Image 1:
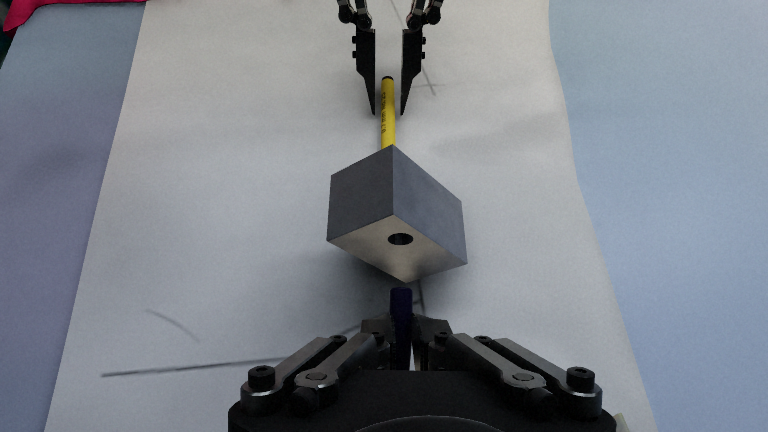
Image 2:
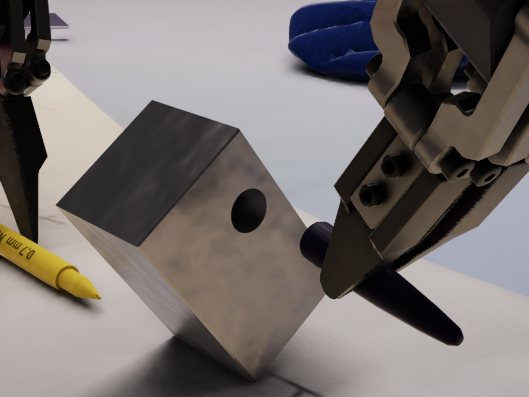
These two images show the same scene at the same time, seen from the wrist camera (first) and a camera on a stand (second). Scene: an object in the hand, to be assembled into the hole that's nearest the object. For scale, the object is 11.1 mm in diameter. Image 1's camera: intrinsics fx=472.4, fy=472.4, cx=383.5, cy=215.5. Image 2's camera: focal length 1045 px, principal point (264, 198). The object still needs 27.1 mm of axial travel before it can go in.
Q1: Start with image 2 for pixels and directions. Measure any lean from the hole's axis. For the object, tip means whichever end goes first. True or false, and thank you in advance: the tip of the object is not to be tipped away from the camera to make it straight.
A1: False
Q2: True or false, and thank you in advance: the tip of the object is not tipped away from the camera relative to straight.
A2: True
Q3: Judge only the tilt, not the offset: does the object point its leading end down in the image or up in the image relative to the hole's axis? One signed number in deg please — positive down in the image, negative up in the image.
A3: -10
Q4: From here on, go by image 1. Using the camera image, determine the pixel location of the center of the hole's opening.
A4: (400, 239)
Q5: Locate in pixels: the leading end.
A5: (401, 289)
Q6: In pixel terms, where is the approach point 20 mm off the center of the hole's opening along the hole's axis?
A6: (401, 275)
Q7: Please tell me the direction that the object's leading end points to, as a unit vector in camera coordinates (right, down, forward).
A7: [0.02, -0.93, 0.35]
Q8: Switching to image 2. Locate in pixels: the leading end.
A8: (314, 238)
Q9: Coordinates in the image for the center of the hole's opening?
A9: (249, 210)
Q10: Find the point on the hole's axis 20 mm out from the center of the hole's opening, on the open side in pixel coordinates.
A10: (296, 230)
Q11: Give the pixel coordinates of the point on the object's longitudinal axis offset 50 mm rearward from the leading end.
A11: (453, 336)
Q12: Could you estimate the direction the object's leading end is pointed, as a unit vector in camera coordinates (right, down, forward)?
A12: [-0.61, -0.43, 0.66]
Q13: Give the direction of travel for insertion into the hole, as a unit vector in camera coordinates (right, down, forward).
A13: [-0.65, -0.26, 0.72]
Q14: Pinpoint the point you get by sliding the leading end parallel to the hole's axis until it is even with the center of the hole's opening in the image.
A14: (248, 211)
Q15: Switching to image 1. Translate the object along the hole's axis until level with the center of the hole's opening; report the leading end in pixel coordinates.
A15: (400, 239)
